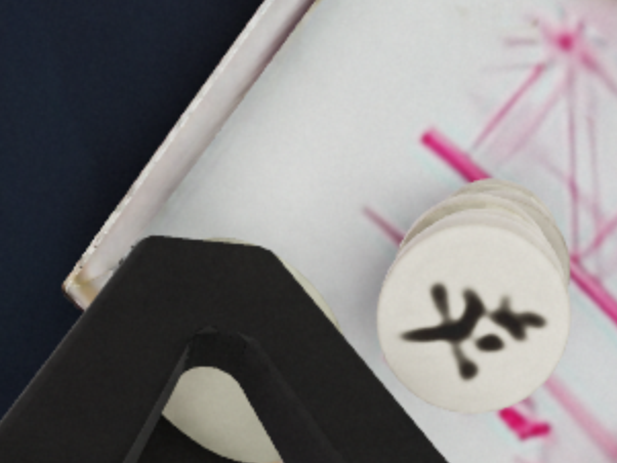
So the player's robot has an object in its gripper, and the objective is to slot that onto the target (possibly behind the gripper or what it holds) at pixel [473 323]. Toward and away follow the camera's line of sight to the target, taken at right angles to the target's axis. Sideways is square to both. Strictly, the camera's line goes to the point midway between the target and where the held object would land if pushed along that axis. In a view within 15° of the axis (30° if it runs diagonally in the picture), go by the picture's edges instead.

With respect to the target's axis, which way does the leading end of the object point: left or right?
Right
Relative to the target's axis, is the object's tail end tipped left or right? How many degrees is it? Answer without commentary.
7.2° left
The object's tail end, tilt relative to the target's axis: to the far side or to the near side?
Far side
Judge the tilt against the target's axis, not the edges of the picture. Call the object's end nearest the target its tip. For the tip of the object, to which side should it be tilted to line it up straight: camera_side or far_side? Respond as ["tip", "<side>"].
["tip", "far_side"]
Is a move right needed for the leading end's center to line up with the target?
Yes
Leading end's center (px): (255, 328)
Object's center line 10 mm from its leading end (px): (206, 377)
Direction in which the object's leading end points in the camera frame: [0.60, -0.42, 0.68]
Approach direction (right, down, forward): [0.37, -0.10, 0.92]
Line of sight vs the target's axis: 16.7°
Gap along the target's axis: 13.2 mm
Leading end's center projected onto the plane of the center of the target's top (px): (284, 301)
